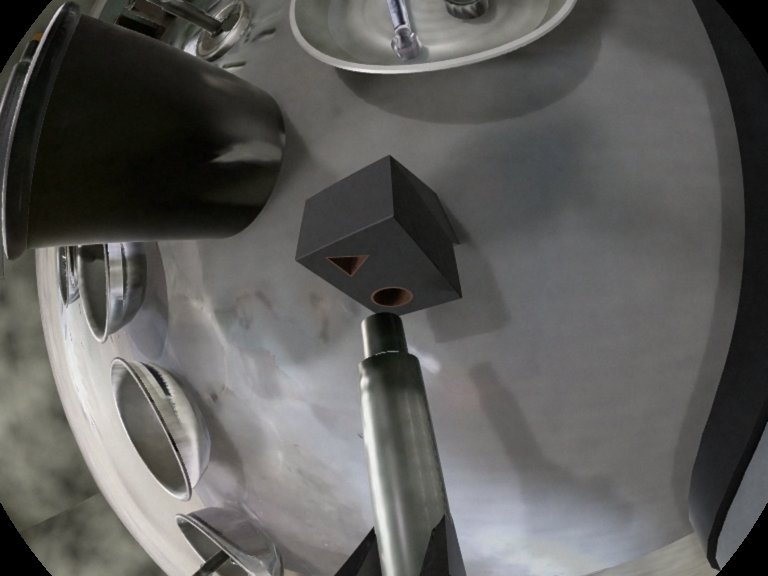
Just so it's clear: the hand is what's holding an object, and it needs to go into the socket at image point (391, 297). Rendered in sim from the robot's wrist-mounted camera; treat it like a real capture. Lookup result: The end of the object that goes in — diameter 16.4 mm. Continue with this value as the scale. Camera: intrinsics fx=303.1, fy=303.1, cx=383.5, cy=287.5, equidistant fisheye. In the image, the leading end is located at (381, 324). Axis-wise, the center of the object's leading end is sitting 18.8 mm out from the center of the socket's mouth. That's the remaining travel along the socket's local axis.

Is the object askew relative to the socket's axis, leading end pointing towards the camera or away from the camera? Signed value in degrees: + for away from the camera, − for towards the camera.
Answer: 11.3

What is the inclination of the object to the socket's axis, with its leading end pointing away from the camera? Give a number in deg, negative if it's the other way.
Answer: 11.3

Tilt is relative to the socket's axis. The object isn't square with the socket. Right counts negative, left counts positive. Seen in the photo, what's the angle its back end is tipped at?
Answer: -6.1°

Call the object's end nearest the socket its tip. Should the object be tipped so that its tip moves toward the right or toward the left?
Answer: Its tip should move toward the right.
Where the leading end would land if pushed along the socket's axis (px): (380, 284)

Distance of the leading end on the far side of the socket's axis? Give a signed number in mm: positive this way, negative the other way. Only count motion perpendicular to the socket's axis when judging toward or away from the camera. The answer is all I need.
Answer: -12.3
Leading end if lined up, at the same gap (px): (393, 335)
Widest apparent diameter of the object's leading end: 42 px
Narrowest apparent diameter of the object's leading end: 23 px
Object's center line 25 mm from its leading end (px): (390, 382)
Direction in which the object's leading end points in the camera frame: [-0.13, -0.74, 0.66]
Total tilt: 12.8°
